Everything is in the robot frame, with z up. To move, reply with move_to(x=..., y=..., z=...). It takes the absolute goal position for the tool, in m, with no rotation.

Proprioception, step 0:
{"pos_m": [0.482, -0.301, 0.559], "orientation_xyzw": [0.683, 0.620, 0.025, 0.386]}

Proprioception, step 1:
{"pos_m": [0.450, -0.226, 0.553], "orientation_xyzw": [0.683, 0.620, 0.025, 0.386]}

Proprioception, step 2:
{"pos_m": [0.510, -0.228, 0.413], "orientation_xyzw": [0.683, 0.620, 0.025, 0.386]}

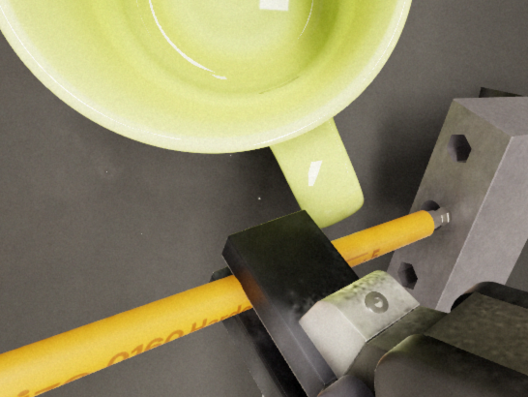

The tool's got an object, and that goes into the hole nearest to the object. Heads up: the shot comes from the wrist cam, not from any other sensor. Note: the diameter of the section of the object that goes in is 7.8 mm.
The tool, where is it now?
[0.510, -0.228, 0.413]

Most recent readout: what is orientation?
[0.683, 0.620, 0.025, 0.386]

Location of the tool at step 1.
[0.450, -0.226, 0.553]
